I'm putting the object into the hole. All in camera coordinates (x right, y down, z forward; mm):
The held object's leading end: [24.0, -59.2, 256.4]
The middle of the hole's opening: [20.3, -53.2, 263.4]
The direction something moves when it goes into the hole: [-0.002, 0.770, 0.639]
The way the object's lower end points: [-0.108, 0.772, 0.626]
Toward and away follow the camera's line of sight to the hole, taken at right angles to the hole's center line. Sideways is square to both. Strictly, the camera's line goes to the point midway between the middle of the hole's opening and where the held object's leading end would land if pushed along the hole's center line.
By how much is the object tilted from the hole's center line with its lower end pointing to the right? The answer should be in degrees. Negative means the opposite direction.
-6

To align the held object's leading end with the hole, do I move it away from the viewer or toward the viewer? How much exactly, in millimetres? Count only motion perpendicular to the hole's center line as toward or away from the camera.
away, 1.1 mm

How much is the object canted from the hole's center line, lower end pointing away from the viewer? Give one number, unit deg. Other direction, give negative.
-1

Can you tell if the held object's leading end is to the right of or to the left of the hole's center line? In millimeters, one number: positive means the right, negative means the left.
3.9
